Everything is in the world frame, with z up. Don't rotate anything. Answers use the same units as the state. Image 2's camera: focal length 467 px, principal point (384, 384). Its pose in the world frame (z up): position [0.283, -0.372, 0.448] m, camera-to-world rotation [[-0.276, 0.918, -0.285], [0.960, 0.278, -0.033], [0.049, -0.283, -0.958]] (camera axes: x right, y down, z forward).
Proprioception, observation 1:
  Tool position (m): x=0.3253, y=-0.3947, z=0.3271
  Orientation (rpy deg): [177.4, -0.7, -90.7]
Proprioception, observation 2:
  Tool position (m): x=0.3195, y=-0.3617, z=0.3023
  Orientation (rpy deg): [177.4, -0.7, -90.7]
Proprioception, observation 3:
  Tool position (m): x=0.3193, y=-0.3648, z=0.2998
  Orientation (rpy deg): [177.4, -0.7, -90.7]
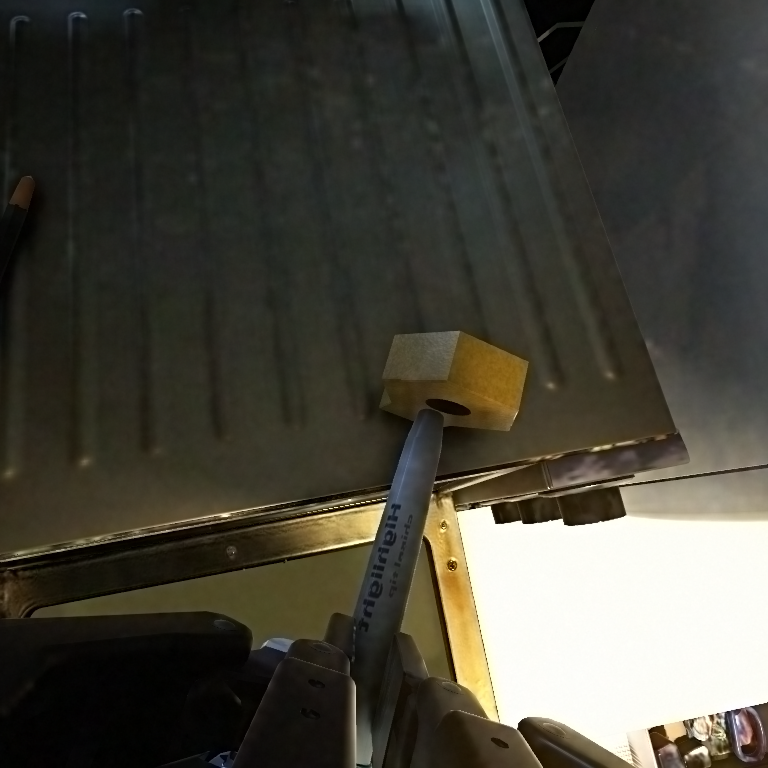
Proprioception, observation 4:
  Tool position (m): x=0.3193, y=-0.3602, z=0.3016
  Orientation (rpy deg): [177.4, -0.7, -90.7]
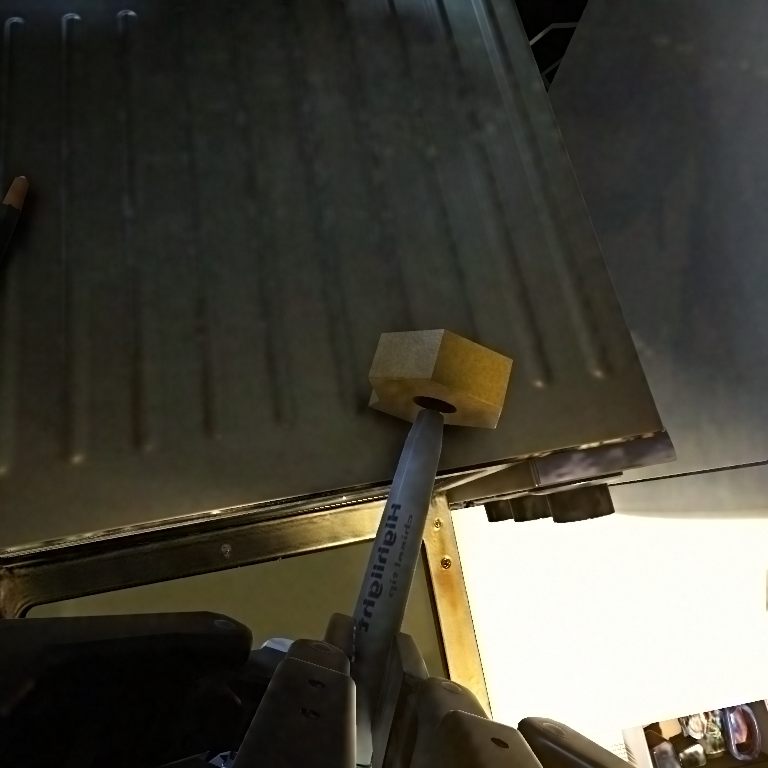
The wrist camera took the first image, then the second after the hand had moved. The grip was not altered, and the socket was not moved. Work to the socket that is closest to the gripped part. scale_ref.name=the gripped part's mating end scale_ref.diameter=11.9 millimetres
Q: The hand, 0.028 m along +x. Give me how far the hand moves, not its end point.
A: x=0.0280, y=0.0000, z=0.0000
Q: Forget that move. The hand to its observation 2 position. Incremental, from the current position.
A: x=0.0002, y=-0.0015, z=0.0007
